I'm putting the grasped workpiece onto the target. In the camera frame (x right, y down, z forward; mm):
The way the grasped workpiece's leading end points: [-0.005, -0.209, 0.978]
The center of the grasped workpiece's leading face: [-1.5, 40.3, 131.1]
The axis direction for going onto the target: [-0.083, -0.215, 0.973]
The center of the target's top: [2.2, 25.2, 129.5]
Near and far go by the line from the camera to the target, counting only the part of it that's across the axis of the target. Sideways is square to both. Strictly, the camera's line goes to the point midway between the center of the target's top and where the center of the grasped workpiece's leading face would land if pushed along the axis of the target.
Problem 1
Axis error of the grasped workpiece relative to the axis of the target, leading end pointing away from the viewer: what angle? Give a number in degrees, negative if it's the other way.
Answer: +1
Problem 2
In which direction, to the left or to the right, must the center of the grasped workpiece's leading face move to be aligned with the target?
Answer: right
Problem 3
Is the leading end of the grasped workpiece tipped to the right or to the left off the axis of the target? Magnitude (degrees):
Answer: right, 4°
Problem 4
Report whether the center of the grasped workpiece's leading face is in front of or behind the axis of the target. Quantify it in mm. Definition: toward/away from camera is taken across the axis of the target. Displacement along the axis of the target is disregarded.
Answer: behind, 14.2 mm
